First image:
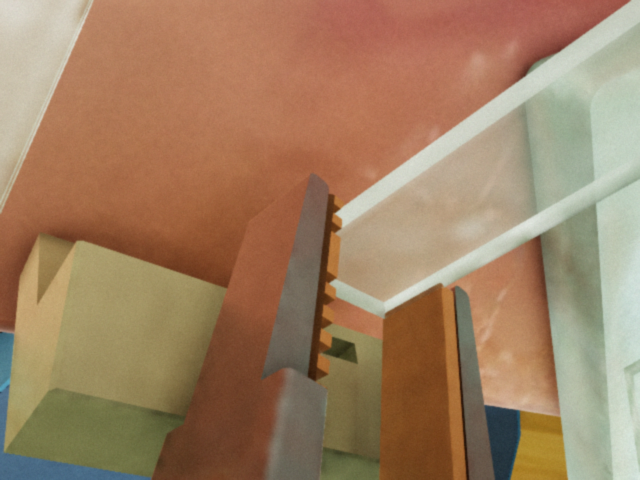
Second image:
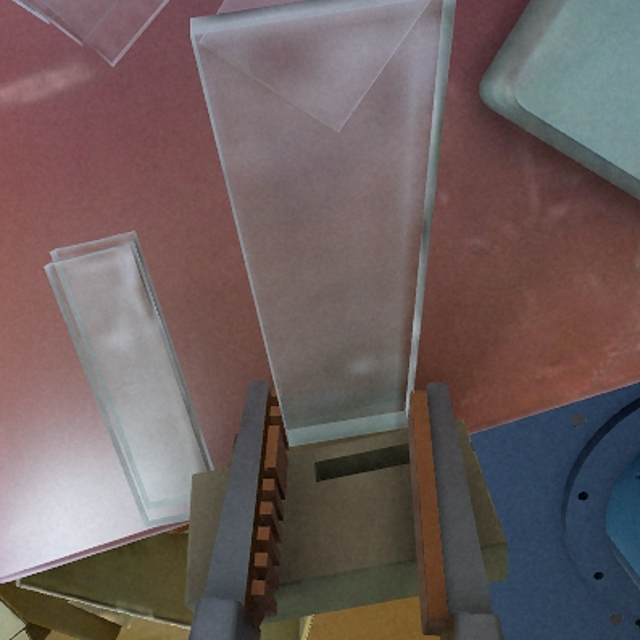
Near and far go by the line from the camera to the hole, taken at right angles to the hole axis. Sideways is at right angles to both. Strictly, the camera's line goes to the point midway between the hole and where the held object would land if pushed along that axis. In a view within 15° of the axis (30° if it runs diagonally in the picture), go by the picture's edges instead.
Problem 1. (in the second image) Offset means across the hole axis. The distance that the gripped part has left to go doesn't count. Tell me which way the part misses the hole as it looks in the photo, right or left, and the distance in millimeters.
Left, 3 millimeters

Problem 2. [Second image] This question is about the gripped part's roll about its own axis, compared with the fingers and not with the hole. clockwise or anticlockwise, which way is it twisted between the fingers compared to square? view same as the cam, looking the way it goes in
anticlockwise

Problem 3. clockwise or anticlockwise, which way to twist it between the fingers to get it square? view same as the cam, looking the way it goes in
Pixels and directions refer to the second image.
clockwise

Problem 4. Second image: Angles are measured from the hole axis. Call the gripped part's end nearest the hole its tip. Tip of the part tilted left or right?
Left

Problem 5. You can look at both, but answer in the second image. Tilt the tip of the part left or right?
Right

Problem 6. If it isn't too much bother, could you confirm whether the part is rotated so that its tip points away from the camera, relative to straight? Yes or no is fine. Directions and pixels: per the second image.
Yes

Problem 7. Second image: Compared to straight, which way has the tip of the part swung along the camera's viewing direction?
Away from the camera
